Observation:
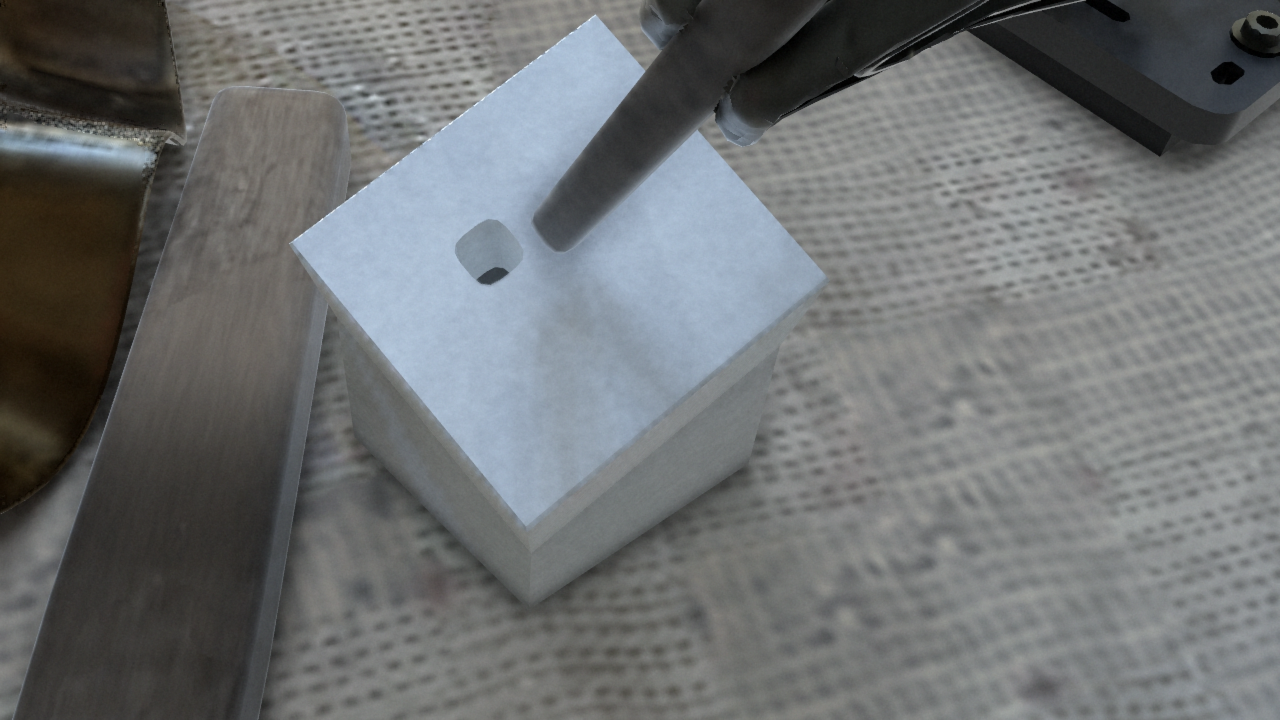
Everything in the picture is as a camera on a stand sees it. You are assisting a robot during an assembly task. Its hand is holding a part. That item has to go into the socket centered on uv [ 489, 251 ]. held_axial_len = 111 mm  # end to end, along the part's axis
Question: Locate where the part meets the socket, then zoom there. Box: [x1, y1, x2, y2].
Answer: [380, 70, 750, 440]
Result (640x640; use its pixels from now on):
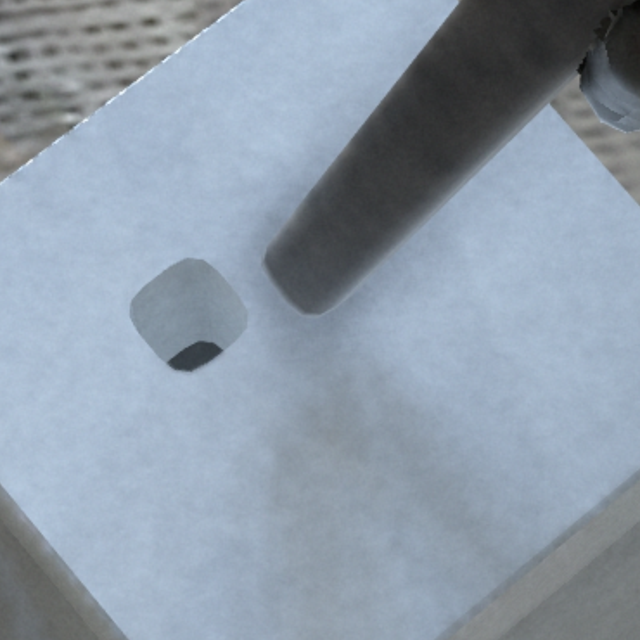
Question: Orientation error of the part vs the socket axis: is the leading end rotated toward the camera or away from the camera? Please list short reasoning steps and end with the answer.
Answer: Leading end at (310, 269)
50 mm back along its center line: (491, 71)
If it were straight, that would be at (316, 5)
The difference has a component of 66.2 px toward the camera
At about 16.21 px/mm, that's 66.2 / 16.21 = 4.1 mm
Its rear end leans asin(4.1 / 50) = 5° that way, so its leading end points away from the camera
=> Away
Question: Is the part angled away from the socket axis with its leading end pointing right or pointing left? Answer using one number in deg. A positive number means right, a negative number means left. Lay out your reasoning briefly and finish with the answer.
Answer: Leading end at (310, 269)
50 mm back along its center line: (491, 71)
If it were straight, that would be at (316, 5)
The difference has a component of 170.0 px right
At about 17.21 px/mm, that's 170.0 / 17.21 = 9.9 mm
Its rear end leans asin(9.9 / 50) = 11° that way, so its leading end points left
=> -11
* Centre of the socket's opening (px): (188, 314)
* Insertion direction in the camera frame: [-0.07, 0.21, 0.98]
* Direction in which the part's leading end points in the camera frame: [-0.27, 0.13, 0.95]
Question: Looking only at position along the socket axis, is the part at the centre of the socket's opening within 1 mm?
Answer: No
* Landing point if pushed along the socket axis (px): (310, 306)
